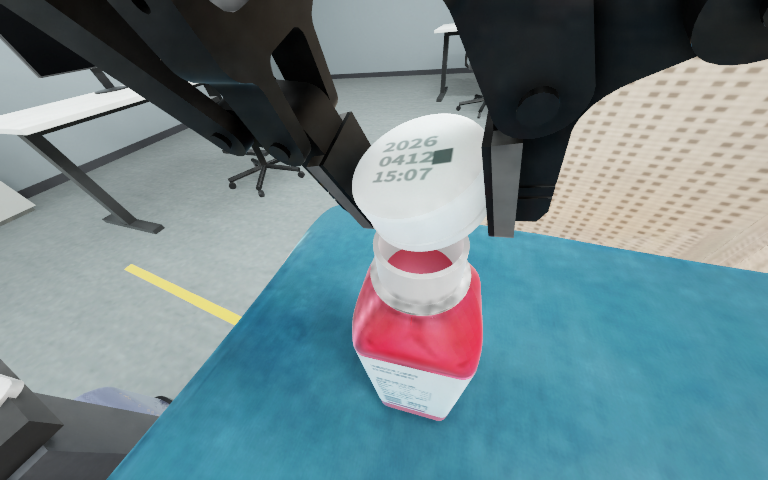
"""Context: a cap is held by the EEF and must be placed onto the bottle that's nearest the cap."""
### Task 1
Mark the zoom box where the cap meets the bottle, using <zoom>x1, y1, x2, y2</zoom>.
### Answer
<zoom>330, 100, 530, 300</zoom>
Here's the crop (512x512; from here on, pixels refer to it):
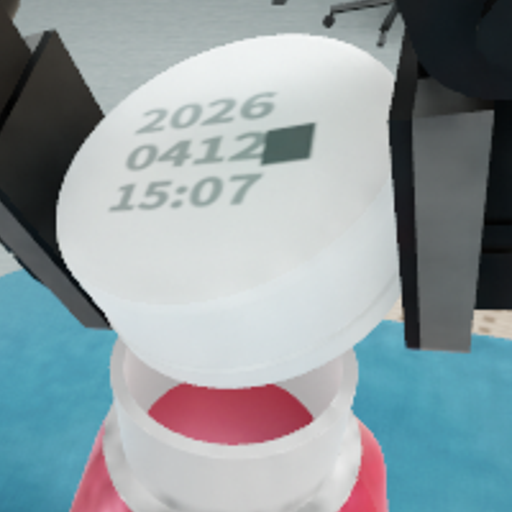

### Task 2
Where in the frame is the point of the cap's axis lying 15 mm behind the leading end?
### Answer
(214, 166)

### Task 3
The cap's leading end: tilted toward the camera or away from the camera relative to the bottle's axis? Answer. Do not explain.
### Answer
away

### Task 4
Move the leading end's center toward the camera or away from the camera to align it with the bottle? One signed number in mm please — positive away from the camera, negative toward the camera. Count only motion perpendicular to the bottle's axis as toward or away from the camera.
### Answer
-6.7

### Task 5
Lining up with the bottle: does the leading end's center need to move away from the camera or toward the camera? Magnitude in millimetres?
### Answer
toward, 6.7 mm

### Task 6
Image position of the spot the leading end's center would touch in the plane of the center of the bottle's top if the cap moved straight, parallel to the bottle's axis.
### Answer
(245, 324)

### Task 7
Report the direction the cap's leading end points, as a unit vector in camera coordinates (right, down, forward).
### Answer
[0.40, 0.48, 0.78]

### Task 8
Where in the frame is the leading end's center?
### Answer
(249, 251)

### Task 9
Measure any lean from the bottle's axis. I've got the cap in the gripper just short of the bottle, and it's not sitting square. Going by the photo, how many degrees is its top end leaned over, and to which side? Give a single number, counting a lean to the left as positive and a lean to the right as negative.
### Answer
16°

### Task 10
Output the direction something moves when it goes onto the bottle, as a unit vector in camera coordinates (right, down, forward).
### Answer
[0.09, 0.70, 0.71]

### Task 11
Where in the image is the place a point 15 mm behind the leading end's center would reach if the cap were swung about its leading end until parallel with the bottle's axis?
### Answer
(254, 140)
